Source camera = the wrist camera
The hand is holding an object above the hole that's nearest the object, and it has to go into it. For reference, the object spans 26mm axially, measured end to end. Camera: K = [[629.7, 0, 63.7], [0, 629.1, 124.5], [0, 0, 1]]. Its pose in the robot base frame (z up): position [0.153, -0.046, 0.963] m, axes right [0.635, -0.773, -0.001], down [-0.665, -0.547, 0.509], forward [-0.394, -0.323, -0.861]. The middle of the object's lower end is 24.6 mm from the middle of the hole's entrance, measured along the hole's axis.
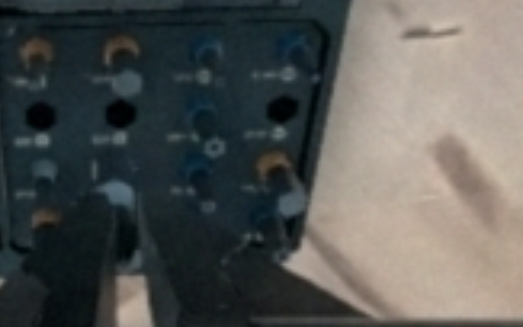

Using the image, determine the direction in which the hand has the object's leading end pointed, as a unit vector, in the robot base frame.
[0.04, 0.06, -1.00]
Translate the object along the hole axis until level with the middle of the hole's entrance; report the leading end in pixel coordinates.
[103, 98]
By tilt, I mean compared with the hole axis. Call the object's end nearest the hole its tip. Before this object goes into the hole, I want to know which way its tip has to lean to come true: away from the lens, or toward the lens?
Away from the lens
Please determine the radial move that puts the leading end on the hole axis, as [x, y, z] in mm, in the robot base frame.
[-0.6, -5.6, 0.0]
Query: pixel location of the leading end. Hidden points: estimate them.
[111, 160]
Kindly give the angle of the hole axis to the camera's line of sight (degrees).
30.0
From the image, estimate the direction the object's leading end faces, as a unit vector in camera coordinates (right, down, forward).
[-0.02, -0.57, 0.82]
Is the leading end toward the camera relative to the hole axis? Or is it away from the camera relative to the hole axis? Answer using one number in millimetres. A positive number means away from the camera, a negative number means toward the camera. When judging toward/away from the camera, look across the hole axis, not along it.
-5
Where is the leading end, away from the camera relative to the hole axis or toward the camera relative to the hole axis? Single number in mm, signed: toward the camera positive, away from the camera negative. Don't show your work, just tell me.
5
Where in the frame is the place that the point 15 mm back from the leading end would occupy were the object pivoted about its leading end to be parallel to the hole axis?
[116, 211]
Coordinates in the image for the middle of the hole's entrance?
[121, 114]
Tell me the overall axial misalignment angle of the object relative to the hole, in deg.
4.2
